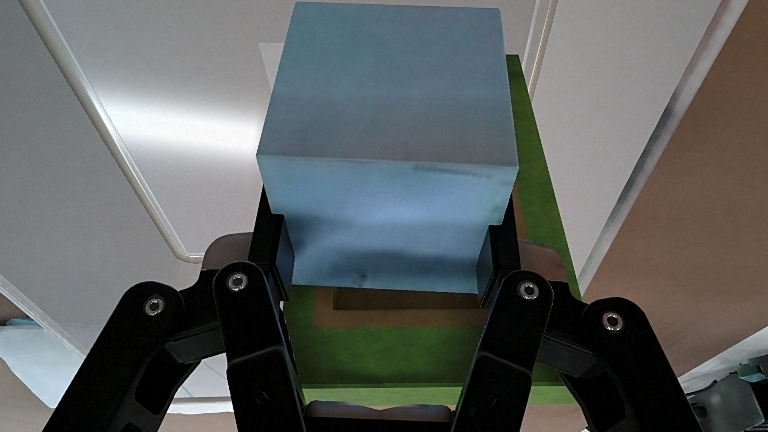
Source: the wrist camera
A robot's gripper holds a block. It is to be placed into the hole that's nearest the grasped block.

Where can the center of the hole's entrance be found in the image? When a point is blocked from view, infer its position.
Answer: (422, 230)
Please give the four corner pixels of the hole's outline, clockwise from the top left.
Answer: (339, 165), (497, 164), (523, 308), (332, 310)
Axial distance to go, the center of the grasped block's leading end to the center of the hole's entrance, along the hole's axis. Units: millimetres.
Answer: 6 mm
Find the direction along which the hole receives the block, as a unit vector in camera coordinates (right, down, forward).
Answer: [-0.01, 0.60, 0.80]
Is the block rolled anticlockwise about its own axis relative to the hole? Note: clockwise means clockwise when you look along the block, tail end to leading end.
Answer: No
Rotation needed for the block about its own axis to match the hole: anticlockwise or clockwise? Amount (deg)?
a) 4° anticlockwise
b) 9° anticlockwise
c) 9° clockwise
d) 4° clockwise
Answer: a
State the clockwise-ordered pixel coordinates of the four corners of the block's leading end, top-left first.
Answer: (315, 145), (472, 151), (480, 294), (291, 285)
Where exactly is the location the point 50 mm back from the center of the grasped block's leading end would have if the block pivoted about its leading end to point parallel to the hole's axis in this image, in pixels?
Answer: (392, 101)
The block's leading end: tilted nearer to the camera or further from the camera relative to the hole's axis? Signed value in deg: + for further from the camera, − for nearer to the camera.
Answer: 1
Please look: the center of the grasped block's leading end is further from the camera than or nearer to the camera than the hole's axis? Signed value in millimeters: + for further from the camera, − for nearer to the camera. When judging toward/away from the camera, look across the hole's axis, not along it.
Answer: 2
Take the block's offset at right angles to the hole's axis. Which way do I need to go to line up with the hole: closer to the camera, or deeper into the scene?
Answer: Closer to the camera.
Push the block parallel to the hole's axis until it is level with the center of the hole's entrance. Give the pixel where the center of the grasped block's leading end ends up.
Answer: (389, 222)
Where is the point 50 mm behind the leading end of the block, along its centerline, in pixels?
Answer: (391, 104)
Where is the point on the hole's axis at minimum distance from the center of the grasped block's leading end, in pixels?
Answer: (423, 220)
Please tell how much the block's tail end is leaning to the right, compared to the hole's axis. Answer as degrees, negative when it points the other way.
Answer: 0
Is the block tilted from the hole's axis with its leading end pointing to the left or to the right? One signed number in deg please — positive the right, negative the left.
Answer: 0
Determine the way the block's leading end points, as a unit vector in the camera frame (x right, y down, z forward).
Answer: [0.00, 0.58, 0.81]
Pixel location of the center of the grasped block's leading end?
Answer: (389, 212)
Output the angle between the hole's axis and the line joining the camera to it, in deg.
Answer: 36°
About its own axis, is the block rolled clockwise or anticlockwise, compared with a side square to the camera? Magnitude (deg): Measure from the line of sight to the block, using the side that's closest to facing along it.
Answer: Clockwise, 2°
